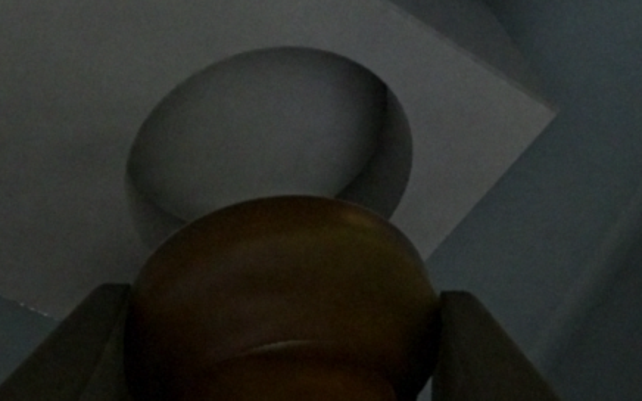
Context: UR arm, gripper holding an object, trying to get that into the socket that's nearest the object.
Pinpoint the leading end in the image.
x=278, y=299
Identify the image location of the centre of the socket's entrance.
x=271, y=173
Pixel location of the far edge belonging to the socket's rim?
x=302, y=280
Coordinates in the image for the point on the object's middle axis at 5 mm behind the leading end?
x=283, y=344
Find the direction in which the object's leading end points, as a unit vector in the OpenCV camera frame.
[-0.12, -0.55, 0.83]
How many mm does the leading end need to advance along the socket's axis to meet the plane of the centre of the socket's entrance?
18.8 mm
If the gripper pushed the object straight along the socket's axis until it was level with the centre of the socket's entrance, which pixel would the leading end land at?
x=244, y=177
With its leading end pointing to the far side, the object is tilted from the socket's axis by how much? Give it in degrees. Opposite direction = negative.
-6
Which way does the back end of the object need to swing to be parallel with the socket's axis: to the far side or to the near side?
near side
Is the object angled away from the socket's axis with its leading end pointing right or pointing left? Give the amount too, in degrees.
6° right
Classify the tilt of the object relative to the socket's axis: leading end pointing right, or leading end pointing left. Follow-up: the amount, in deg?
6° right
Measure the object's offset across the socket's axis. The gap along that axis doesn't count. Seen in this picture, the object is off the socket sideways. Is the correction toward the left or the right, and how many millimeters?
Toward the right, 2.9 mm
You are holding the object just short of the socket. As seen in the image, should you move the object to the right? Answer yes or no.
Yes
